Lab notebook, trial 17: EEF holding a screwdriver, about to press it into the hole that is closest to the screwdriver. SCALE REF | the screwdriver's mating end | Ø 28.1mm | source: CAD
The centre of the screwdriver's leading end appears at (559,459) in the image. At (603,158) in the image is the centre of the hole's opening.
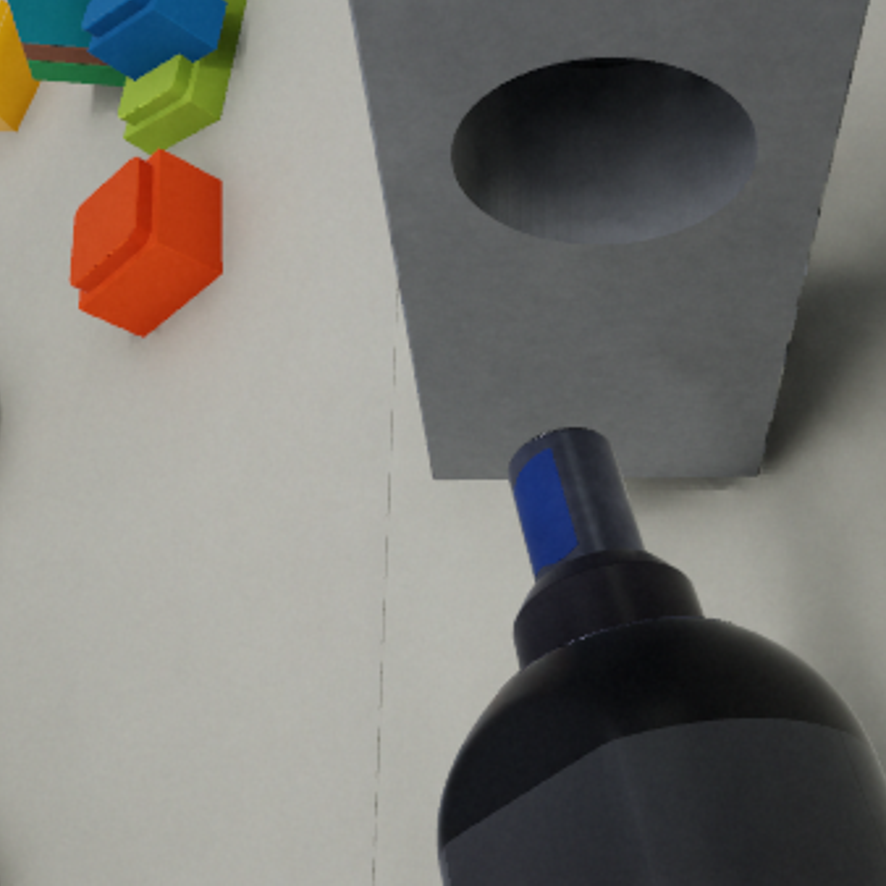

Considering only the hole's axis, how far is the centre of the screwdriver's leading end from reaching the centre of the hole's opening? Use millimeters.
34.9 mm
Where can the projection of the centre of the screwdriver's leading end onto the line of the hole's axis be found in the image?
(615,454)
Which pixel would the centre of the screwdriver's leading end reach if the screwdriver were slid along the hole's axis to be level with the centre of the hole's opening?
(554,165)
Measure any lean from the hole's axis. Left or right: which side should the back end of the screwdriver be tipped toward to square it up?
Left
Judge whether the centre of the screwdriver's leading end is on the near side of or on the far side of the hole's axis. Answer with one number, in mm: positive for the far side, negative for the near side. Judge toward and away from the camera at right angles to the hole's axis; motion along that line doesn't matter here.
0.8
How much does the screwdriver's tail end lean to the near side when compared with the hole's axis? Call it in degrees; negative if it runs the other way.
9
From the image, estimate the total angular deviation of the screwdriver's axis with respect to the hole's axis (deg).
15
